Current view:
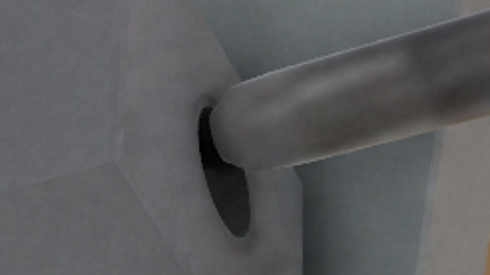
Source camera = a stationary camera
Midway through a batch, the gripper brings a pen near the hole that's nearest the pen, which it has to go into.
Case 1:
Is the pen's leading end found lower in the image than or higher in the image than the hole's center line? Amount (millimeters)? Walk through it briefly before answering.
Leading end at (215, 137), hole at (224, 172)
Gap along the axis ≈ 0.7 mm
Pushed straight in, it lands at (209, 139)
Its miss has a component of 35.7 px toward the top of the picture
Scale that way ≈ 8.64 px/mm
Offset = 35.7 / 8.64 = 4.1 mm
So: higher, 4.1 mm
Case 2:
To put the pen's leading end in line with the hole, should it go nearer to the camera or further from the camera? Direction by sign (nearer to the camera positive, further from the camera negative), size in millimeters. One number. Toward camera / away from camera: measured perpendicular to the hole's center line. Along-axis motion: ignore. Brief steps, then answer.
Leading end at (215, 137), hole at (224, 172)
Gap along the axis ≈ 0.7 mm
Pushed straight in, it lands at (209, 139)
Its miss has a component of 5.6 px nearer to the camera
Scale that way ≈ 2.54 px/mm
Offset = 5.6 / 2.54 = 2.2 mm
So: -2.2
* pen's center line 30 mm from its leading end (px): (458, 70)
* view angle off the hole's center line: 73 degrees
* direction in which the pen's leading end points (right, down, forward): [-0.94, 0.26, 0.23]
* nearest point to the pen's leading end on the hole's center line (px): (230, 170)
